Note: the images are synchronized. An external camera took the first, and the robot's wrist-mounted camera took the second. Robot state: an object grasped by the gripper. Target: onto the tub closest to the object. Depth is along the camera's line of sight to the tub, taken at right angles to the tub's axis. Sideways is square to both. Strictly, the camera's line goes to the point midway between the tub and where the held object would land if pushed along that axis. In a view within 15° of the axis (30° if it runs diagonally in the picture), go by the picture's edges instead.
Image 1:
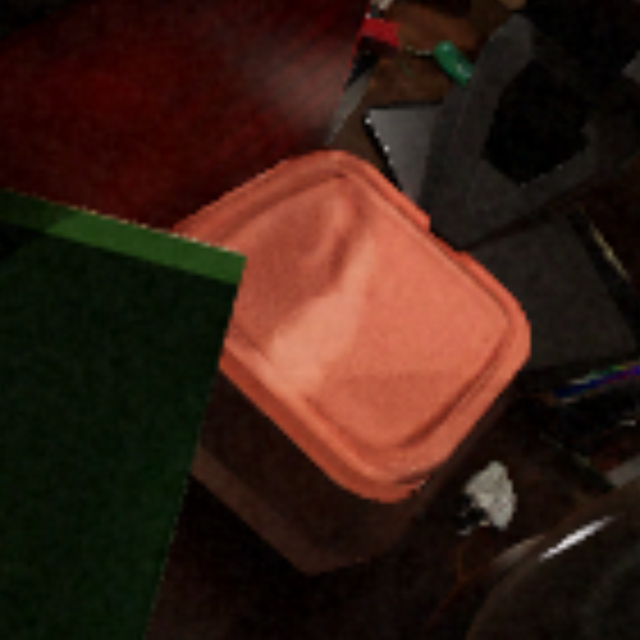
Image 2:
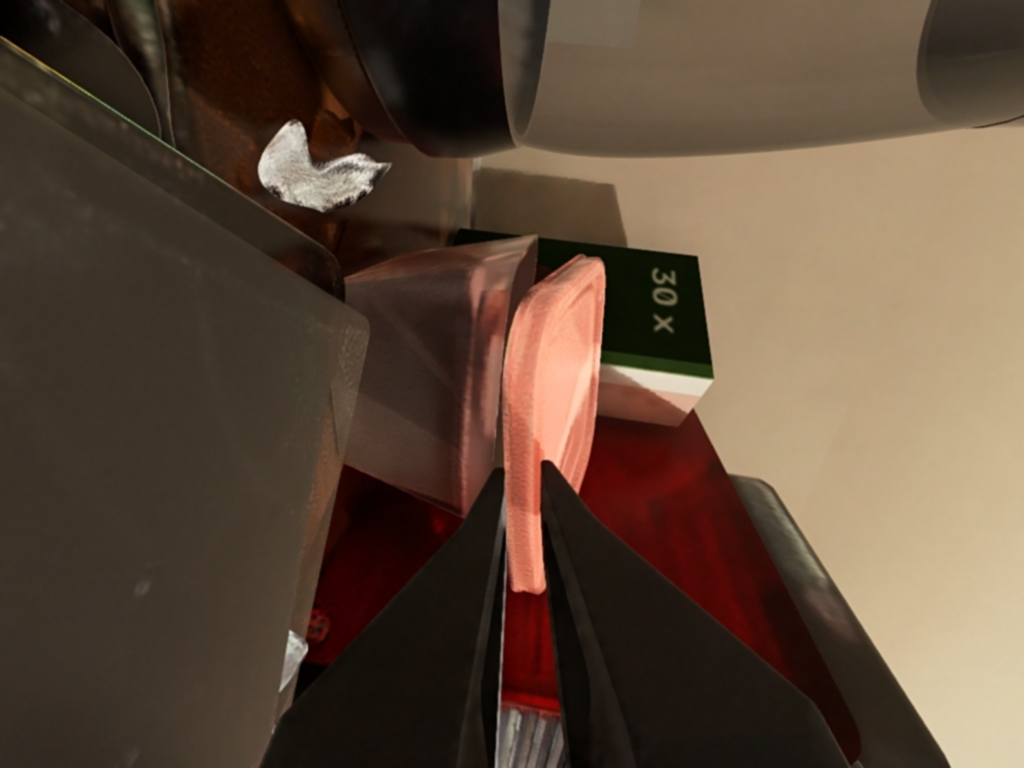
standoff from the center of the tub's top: 17.6 mm
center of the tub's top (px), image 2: (516, 369)
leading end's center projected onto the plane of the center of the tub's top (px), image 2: (510, 400)
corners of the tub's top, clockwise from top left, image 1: (117, 373), (319, 206), (535, 376), (361, 589)
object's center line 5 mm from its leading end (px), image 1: (357, 301)

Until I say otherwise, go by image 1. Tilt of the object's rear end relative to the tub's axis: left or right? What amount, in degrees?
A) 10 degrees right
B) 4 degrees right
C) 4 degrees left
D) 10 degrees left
A

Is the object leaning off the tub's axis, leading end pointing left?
yes
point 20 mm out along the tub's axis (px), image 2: (565, 376)
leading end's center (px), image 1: (350, 310)

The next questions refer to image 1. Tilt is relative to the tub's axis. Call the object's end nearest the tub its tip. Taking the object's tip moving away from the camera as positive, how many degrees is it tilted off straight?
-10°

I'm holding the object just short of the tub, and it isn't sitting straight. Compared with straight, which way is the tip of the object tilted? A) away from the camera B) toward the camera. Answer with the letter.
B
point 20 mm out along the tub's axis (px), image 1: (353, 343)
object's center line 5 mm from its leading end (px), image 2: (567, 408)

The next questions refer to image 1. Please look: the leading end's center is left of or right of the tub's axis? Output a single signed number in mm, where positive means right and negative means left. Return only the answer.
-5.2
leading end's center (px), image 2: (555, 407)
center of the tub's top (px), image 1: (337, 375)
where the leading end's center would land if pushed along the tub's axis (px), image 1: (337, 339)

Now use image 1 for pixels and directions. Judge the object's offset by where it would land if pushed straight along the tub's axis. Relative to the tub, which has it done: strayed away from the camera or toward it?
away

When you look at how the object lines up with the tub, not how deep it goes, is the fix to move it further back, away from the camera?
No
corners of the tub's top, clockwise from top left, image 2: (540, 228), (518, 410), (484, 555), (509, 271)
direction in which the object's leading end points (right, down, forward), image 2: [-0.94, -0.13, 0.32]
